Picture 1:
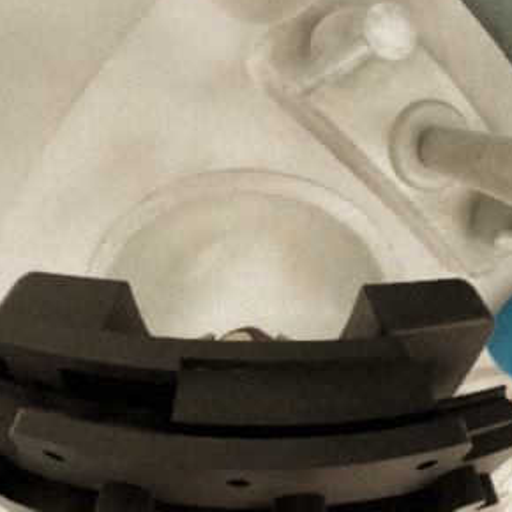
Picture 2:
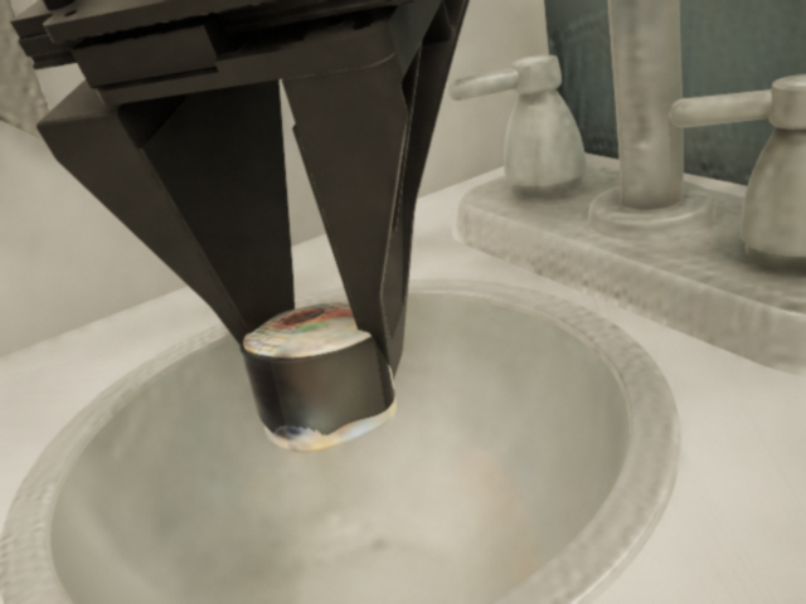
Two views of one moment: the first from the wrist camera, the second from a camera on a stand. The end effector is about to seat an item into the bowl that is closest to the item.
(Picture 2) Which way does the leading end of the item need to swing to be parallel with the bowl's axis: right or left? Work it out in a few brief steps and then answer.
Leading end at [329, 420]
20 mm back along its center line: [314, 342]
If it were straight, that would be at [310, 348]
The difference has a component of 5.3 px right
At about 4.41 px/mm, that's 5.3 / 4.41 = 1.2 mm
Its back end leans asin(1.2 / 20) = 3° that way, so its leading end points left
Answer: Right

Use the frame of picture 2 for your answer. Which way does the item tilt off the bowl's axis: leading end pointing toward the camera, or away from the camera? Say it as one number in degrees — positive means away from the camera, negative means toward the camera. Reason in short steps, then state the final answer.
Leading end at [329, 420]
20 mm back along its center line: [314, 342]
If it were straight, that would be at [310, 348]
The difference has a component of 5.6 px away from the camera
At about 2.02 px/mm, that's 5.6 / 2.02 = 2.8 mm
Its back end leans asin(2.8 / 20) = 8° that way, so its leading end points toward the camera
Answer: -8

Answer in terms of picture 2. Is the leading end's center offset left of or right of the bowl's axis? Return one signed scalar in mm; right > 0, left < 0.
-1.7

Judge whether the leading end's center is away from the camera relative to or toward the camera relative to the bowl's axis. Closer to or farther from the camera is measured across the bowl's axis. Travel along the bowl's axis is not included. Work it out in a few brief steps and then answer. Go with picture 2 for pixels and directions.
Picture 2: leading end at [329, 420], bowl at [336, 420]
Picture 1: leading end at [248, 355], bowl at [244, 338]
Let g be the gap along the axis, d the offset away from picture 2's camera, and s the offset to the right in picture 2
s ≈ -1.7 mm
In picture 2 it looks 0.3 mm out along the axis: 0.84 g + 0.55 d = 0.3
In picture 1 it looks 8.3 mm out along the axis: 0.59 g - 0.71 d - 0.38 s = 8.3
Solving: g = 4.8 mm, d = -6.8 mm
Answer: Toward
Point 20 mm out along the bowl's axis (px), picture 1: [245, 365]
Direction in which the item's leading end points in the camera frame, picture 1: [0.02, -0.03, 1.00]
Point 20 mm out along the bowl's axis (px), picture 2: [318, 351]
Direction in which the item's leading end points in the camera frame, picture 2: [0.14, 0.94, 0.30]
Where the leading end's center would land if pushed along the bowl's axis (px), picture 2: [333, 436]
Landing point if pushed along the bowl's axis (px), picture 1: [248, 349]
